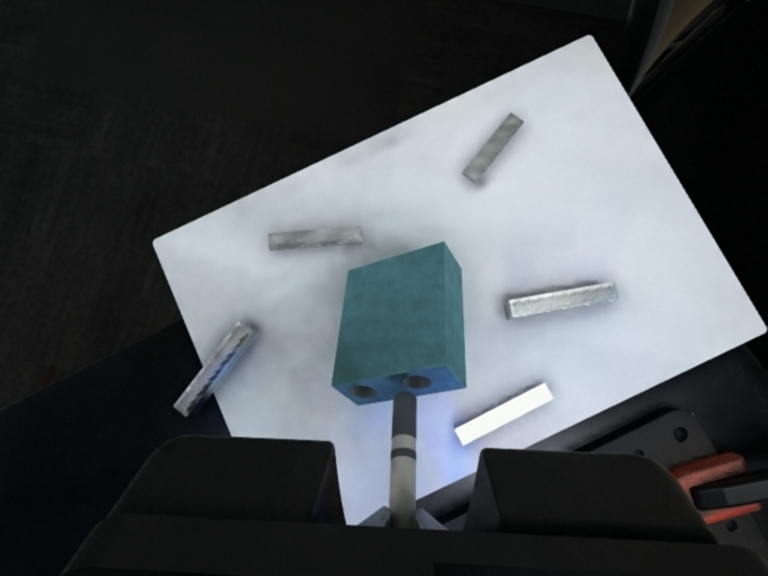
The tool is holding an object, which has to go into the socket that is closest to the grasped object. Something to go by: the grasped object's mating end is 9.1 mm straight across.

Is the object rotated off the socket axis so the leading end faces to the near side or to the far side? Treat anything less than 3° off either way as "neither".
Far side

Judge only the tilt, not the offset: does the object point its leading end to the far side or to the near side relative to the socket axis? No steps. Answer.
Far side

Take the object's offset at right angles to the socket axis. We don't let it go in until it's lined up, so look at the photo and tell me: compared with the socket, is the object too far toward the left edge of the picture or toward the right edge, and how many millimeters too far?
Toward the left edge, 4.6 mm

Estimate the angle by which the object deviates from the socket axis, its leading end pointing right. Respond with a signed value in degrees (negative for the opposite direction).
-1.0

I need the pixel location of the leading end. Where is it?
x=404, y=396

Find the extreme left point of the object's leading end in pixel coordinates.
x=393, y=396

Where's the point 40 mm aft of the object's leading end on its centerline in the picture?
x=402, y=502

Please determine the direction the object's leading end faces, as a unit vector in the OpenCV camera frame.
[0.05, -0.71, 0.71]

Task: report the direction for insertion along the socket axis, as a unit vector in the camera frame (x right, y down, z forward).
[0.07, -0.80, 0.60]

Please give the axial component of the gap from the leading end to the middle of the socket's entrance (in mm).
6.6 mm

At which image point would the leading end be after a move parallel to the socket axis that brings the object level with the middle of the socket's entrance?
x=405, y=381
